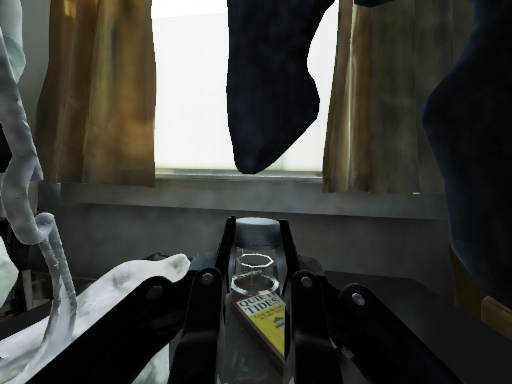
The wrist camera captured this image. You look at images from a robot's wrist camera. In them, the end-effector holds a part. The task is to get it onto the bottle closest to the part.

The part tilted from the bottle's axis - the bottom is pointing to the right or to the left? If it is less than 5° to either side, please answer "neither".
neither

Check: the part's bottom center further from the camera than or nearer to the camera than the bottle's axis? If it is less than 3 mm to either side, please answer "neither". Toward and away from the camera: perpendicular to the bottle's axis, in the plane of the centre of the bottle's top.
neither

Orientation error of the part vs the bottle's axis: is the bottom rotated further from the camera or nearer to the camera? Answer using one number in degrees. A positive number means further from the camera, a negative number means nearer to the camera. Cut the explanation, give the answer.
1

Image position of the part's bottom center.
(256, 243)

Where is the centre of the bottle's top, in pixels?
(254, 259)

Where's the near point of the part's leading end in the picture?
(256, 250)

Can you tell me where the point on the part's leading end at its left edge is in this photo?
(233, 242)

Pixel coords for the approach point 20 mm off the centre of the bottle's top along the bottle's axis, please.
(256, 227)

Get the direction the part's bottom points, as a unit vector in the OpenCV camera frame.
[-0.05, 1.00, -0.01]

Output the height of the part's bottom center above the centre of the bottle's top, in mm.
10.2

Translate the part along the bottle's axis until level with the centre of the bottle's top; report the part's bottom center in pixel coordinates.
(255, 259)

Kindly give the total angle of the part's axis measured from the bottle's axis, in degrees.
1

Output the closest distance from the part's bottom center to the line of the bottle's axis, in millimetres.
0.6
